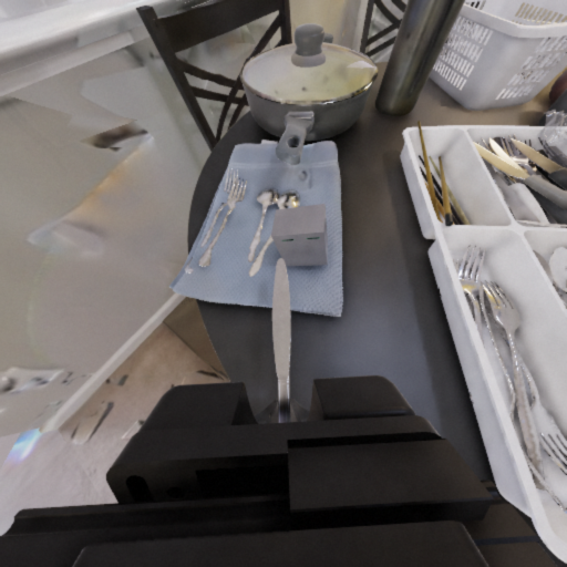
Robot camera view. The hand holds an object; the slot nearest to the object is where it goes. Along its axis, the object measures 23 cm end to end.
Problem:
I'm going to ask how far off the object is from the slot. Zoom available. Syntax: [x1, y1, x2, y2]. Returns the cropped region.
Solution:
[210, 190, 330, 310]
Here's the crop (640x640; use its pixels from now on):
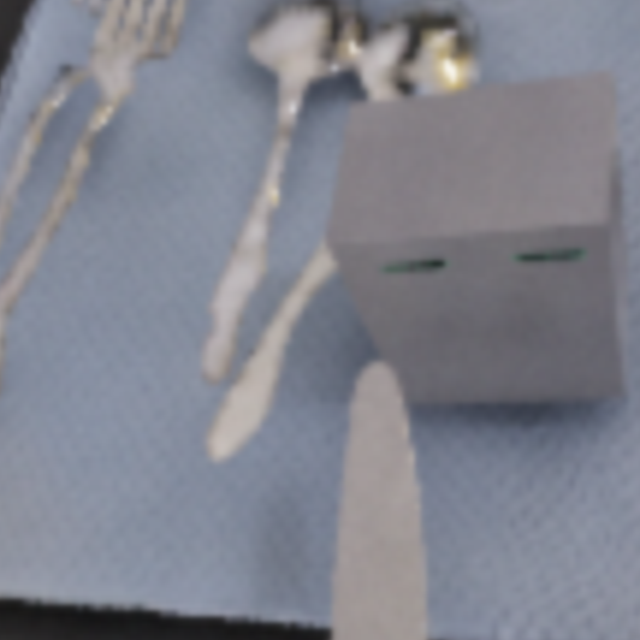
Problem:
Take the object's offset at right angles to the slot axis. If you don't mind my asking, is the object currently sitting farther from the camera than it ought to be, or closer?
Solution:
farther
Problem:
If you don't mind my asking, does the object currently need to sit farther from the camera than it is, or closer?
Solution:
closer
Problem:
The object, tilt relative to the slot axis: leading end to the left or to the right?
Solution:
Left
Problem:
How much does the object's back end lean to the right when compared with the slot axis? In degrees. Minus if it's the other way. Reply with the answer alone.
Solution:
+9
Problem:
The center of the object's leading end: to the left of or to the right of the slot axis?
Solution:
Left
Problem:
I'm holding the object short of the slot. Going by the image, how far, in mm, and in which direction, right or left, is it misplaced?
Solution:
5 mm, left
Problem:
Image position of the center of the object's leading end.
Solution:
[376, 363]
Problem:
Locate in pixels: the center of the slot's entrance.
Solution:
[413, 266]
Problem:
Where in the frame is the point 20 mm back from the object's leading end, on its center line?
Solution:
[378, 453]
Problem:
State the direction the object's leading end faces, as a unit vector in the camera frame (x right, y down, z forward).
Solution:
[-0.03, -0.92, 0.40]
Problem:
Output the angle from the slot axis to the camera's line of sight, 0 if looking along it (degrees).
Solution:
52 degrees
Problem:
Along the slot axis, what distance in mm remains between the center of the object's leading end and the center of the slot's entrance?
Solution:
20 mm
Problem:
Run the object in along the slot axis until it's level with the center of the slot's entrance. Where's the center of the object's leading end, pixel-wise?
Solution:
[387, 284]
